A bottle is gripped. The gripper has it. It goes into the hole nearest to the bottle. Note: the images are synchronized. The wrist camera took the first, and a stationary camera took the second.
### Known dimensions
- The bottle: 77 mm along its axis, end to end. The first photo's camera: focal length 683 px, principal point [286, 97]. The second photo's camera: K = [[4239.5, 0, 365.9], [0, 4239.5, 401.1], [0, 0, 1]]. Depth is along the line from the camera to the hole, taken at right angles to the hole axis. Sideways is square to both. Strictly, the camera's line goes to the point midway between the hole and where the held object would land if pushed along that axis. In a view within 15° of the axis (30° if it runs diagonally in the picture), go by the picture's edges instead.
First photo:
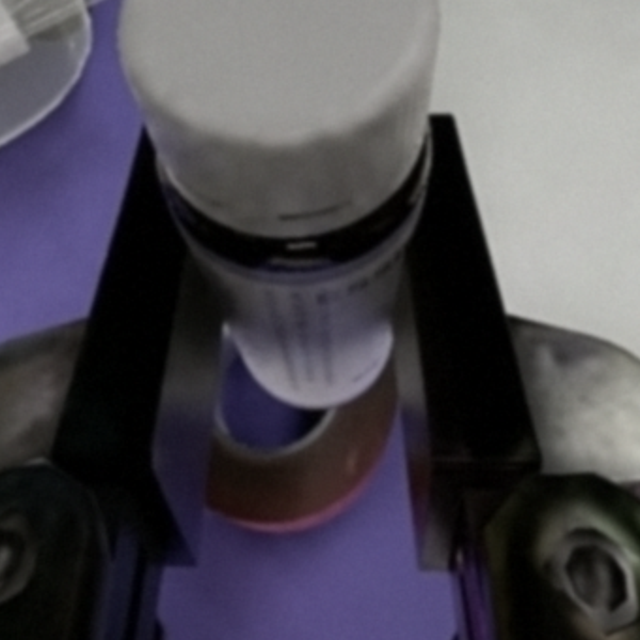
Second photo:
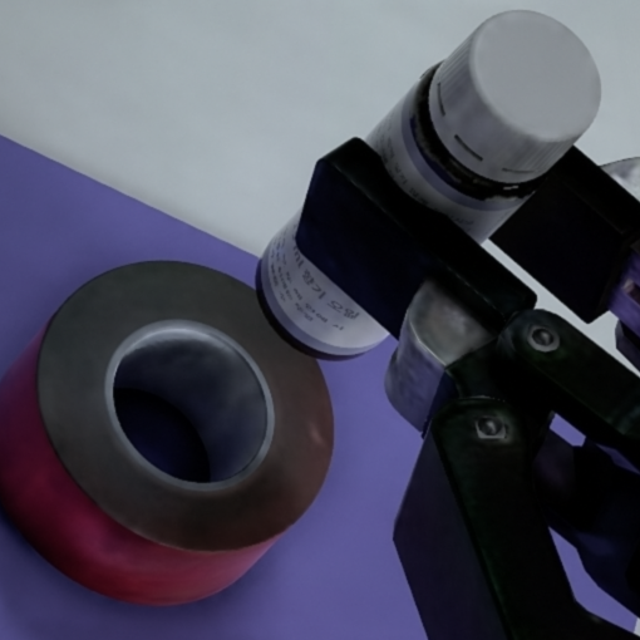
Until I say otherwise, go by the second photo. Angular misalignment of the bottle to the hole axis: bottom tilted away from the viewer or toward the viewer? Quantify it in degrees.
0°

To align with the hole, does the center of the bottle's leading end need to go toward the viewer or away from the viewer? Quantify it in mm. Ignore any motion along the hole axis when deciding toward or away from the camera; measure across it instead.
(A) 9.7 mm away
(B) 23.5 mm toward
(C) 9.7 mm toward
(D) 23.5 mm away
C

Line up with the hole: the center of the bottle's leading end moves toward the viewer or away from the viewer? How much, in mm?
Toward, 9.7 mm

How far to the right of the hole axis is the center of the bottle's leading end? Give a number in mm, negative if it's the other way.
2.9

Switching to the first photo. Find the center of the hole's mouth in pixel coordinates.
[270, 374]

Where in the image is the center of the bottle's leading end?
[315, 332]

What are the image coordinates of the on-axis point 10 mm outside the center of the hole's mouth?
[265, 361]

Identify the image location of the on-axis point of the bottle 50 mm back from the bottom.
[298, 188]

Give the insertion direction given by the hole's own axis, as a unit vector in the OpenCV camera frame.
[0.07, 0.56, 0.82]

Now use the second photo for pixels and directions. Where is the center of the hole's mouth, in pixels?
[191, 404]

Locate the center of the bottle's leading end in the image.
[320, 296]

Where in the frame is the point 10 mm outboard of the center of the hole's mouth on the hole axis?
[215, 379]

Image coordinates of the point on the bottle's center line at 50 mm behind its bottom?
[456, 156]

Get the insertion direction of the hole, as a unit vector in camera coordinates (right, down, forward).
[-0.41, 0.39, 0.83]

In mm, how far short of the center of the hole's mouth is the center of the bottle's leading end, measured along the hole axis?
33.1 mm

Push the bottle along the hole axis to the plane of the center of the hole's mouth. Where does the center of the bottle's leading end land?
[239, 380]

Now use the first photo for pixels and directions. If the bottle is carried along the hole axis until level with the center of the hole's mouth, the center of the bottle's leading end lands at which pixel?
[321, 379]

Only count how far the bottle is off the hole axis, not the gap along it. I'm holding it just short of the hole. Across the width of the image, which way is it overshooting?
To the right.
